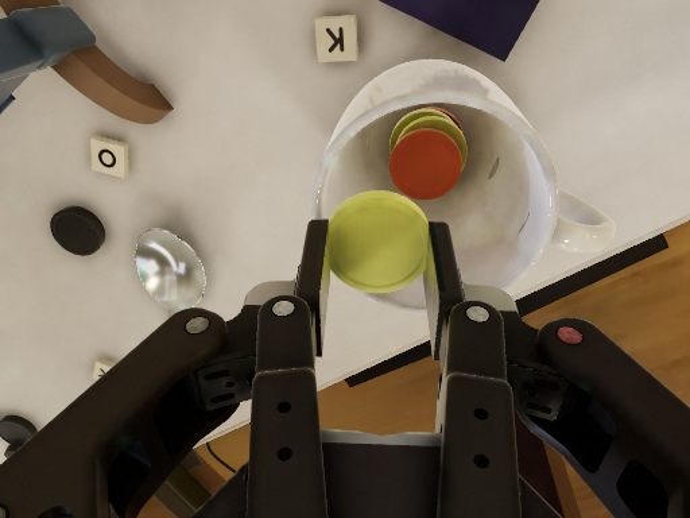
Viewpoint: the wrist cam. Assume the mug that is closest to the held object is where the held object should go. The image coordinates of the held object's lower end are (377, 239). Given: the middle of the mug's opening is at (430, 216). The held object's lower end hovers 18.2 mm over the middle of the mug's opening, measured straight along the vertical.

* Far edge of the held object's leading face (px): (377, 283)
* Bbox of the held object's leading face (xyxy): [324, 189, 430, 283]
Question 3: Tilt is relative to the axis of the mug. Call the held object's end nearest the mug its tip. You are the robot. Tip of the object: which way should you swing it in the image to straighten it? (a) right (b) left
a
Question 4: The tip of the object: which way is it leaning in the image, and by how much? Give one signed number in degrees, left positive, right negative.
4°
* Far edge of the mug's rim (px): (425, 309)
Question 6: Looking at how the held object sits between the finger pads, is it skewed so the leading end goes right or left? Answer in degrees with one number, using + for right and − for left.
0
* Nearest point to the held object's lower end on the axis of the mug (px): (432, 242)
